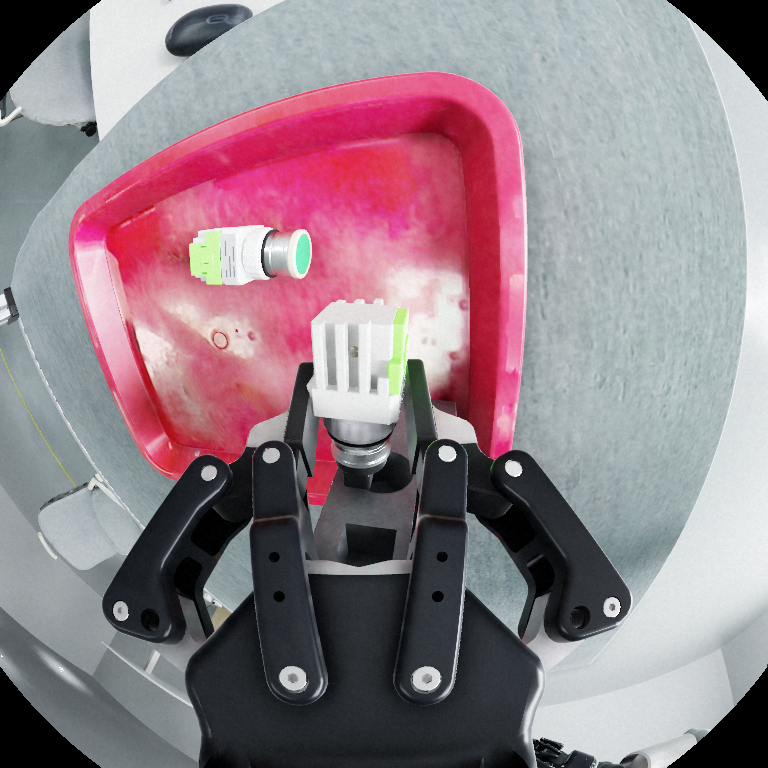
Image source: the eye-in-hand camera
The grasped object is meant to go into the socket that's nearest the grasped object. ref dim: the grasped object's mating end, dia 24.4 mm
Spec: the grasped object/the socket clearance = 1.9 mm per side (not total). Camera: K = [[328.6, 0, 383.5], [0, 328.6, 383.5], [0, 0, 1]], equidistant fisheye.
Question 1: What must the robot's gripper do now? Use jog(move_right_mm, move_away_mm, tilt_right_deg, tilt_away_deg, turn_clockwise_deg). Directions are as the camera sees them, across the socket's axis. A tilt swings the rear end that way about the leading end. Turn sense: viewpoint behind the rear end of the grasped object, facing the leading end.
jog(9.5, 3.5, 0, 1, 0)

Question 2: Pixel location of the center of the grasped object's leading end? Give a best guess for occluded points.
[361, 472]

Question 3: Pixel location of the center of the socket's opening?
[382, 470]

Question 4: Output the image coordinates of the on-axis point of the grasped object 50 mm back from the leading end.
[359, 369]

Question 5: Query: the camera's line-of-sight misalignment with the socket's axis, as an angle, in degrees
46°

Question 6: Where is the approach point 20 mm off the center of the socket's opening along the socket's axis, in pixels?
[383, 435]

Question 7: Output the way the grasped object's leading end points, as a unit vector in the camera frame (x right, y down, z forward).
[-0.03, 0.87, 0.50]

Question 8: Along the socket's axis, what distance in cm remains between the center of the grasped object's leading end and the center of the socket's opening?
0.2 cm

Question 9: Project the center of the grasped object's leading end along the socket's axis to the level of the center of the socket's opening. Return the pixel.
[361, 475]

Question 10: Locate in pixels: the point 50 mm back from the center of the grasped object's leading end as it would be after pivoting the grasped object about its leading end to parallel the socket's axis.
[359, 368]

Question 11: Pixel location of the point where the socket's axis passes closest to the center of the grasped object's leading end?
[382, 466]
